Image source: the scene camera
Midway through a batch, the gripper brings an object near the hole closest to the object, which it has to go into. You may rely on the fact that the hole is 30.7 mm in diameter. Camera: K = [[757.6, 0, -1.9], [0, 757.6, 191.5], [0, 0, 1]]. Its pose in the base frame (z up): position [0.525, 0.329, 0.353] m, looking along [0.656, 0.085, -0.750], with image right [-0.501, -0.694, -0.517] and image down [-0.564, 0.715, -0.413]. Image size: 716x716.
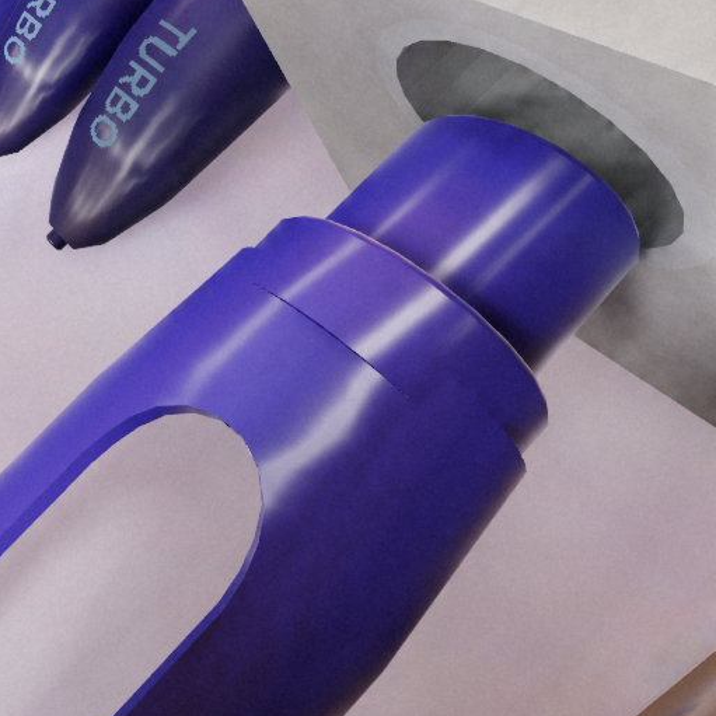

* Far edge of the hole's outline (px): (487, 180)
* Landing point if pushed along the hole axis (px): (536, 174)
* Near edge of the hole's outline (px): (571, 92)
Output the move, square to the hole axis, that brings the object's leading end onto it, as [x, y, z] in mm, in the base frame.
[1.6, 0.0, 5.4]
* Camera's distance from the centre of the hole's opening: 9.7 cm
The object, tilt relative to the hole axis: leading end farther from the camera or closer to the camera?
Farther
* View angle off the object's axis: 64°
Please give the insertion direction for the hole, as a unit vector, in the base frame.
[0.00, -1.00, 0.00]
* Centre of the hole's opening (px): (521, 144)
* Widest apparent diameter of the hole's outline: 335 px
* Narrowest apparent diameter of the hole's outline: 120 px
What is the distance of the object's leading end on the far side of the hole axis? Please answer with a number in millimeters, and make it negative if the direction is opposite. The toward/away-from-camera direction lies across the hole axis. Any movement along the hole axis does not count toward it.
5
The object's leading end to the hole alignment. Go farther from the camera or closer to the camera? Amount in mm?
Closer, 5 mm
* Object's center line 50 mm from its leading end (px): (206, 526)
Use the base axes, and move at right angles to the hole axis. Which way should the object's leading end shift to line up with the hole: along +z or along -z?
+z
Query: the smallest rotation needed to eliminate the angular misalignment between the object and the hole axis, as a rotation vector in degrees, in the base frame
[-6, 0, -5]
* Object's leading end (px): (520, 189)
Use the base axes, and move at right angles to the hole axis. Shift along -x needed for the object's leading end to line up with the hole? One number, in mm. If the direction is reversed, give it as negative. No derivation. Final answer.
-2
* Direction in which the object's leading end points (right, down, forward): [0.70, -0.71, 0.05]
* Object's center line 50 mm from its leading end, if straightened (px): (192, 501)
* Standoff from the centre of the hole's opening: 2 mm
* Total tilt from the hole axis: 8°
